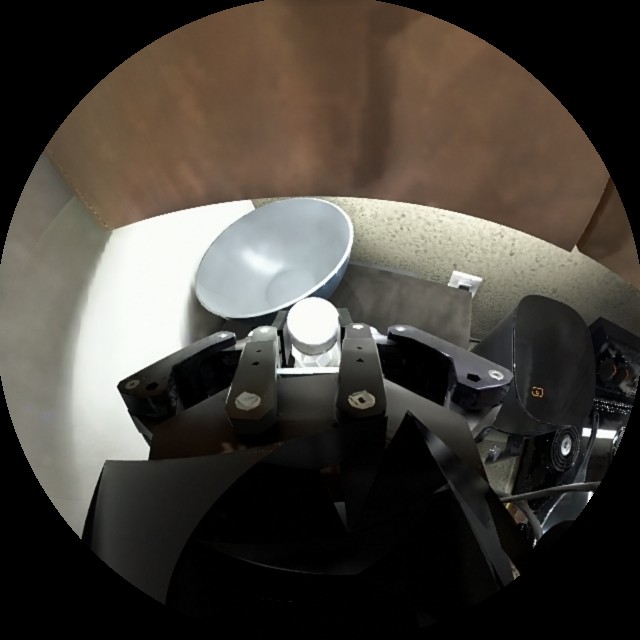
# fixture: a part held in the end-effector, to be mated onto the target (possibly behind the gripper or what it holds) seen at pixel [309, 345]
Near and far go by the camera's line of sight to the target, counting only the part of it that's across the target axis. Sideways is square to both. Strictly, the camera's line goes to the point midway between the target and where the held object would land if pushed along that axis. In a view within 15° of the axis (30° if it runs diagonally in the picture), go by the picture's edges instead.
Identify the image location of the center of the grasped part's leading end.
(314, 332)
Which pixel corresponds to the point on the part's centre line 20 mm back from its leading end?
(312, 322)
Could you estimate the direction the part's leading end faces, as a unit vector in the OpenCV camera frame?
[0.01, 0.36, 0.93]
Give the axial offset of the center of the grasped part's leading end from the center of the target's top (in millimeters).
8 mm
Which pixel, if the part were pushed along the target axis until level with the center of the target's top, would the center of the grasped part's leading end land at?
(316, 338)
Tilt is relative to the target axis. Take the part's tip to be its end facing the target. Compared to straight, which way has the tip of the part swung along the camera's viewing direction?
Away from the camera
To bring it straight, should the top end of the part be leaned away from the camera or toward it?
Lean it 14 degrees away from the camera.
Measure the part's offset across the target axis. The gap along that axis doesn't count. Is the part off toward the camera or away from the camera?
away from the camera
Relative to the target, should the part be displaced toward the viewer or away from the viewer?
Toward the viewer
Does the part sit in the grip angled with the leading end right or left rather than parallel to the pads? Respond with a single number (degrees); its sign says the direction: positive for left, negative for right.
0
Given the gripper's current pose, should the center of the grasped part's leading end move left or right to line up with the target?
left
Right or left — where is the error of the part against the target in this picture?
Right
